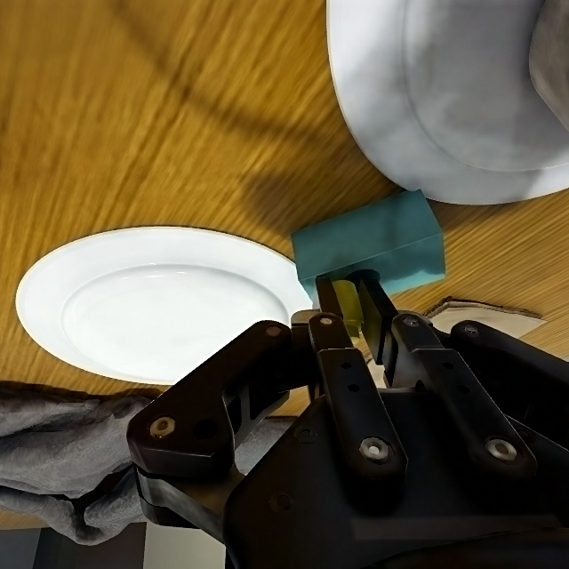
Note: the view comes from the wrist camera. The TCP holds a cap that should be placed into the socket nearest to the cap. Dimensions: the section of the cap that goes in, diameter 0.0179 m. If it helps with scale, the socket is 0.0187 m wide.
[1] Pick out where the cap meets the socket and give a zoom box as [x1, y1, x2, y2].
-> [260, 210, 390, 340]
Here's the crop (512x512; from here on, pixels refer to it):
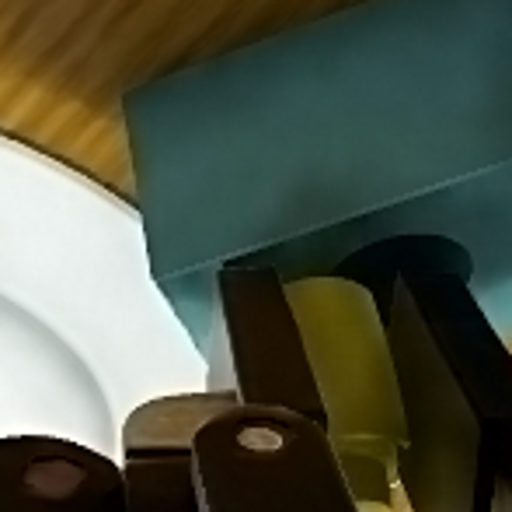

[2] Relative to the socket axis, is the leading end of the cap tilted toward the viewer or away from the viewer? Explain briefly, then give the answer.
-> If it were straight, the cap would be seen about 56° from end-on
It's seen about 59° from end-on
Its tail end leans 59 - 56 = 3° away from the viewer, so its leading end points toward the viewer
=> Toward

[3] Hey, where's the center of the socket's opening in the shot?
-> [397, 282]

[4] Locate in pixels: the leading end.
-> [310, 310]

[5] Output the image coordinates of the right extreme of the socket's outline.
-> [472, 262]

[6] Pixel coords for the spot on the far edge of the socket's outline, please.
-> [406, 323]

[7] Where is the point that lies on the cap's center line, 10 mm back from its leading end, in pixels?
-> [323, 383]

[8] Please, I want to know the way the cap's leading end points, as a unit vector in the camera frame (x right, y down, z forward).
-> [-0.08, -0.84, 0.53]

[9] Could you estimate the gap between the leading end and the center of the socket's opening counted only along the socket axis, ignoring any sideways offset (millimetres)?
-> 2.8

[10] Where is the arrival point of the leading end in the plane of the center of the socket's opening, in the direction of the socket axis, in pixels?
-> [305, 292]

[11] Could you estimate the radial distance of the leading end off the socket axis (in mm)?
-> 11.3

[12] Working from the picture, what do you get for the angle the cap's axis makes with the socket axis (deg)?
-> 5
